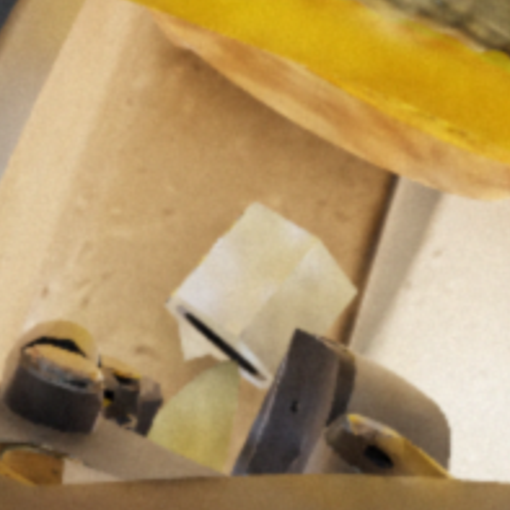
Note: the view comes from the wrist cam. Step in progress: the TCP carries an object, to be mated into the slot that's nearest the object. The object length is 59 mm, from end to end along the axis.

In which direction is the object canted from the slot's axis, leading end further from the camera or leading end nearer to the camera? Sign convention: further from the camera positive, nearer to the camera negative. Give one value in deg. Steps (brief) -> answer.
If it were straight, the object would be seen about 79° from end-on
It's seen about 69° from end-on
Its back end leans 79 - 69 = 10° nearer to the camera, so its leading end points further from the camera
So: 10

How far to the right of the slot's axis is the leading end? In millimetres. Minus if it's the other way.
3.8

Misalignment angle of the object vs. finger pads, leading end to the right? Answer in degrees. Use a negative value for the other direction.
10

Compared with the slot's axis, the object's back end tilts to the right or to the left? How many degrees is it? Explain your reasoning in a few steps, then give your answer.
Leading end at [233, 360]
10 mm back along its center line: [208, 403]
If it were straight, that would be at [200, 400]
The difference has a component of 8.4 px to the right
At about 5.4 px/mm, that's 8.4 / 5.4 = 1.6 mm
Its back end leans asin(1.6 / 10) = 9° that way, so its leading end points to the left
So: right, 9°
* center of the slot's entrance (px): [220, 344]
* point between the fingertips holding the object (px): [177, 441]
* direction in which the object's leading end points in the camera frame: [0.46, -0.83, 0.32]
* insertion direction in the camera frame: [0.62, -0.77, 0.16]
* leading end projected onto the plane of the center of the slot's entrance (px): [235, 358]
